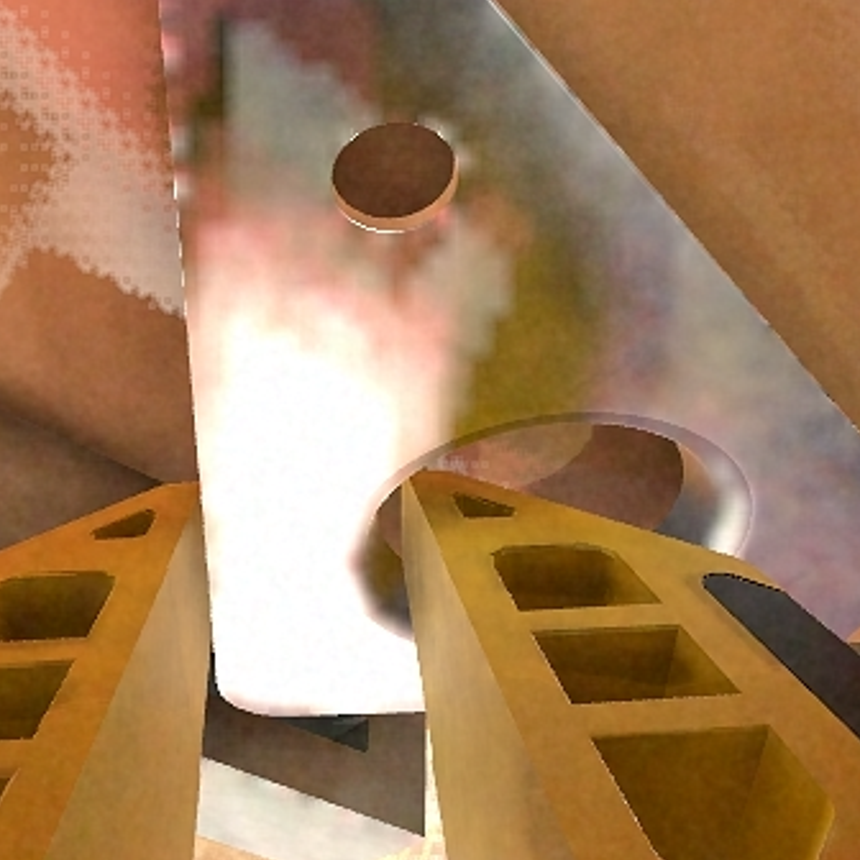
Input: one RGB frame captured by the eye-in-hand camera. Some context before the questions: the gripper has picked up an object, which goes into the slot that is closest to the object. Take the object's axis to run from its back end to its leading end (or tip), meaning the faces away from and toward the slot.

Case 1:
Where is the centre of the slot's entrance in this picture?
(260, 694)

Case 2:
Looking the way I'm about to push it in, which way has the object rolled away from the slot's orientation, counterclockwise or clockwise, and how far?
Counterclockwise, 5.8°.

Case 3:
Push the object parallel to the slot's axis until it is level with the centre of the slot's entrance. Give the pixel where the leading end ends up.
(228, 709)

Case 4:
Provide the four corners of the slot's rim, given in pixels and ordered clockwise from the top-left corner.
(148, 630), (369, 719), (367, 754), (138, 666)

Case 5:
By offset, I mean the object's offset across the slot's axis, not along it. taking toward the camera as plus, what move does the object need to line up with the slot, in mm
-5.3 mm

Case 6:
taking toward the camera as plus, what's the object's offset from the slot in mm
+5.3 mm

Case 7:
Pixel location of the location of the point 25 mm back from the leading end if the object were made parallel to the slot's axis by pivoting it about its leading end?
(343, 630)

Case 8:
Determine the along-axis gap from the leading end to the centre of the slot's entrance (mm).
3.3 mm

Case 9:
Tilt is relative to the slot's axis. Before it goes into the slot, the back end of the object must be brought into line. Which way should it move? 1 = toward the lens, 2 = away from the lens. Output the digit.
1

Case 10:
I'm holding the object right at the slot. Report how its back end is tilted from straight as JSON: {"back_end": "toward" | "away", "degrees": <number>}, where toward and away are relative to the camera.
{"back_end": "away", "degrees": 15.3}
